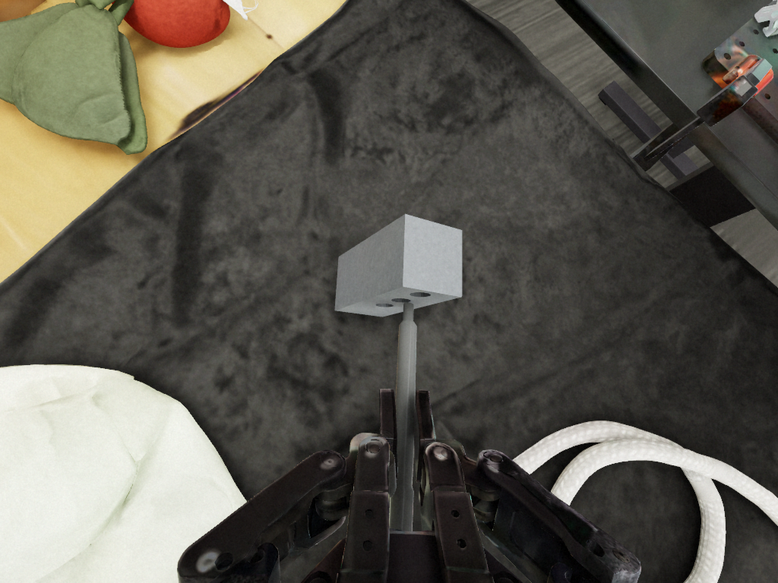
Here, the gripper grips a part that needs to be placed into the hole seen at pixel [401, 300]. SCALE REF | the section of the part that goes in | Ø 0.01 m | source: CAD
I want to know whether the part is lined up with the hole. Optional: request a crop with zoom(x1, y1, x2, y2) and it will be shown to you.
zoom(360, 290, 460, 390)
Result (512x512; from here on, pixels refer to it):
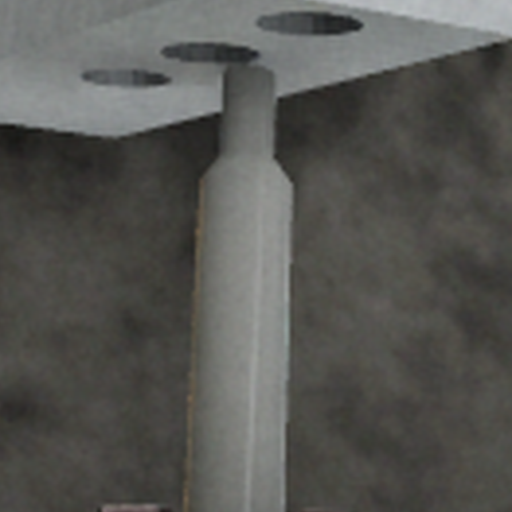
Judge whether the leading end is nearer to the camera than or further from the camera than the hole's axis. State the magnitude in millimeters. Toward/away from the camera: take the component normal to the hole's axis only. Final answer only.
5.6 mm further
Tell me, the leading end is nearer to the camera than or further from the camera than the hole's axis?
Further
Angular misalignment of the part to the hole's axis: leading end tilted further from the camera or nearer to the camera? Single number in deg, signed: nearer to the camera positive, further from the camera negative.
-14
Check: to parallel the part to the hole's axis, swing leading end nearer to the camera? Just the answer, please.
Yes
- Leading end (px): (249, 76)
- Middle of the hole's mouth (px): (210, 53)
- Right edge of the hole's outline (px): (261, 55)
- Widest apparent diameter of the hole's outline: 101 px
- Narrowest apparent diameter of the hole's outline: 21 px
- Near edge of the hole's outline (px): (210, 42)
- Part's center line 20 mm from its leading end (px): (243, 242)
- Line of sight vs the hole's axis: 78°
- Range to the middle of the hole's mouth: 22.3 cm
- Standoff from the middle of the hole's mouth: 1.3 mm
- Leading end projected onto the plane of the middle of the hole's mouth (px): (249, 65)
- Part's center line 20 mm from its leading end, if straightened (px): (244, 253)
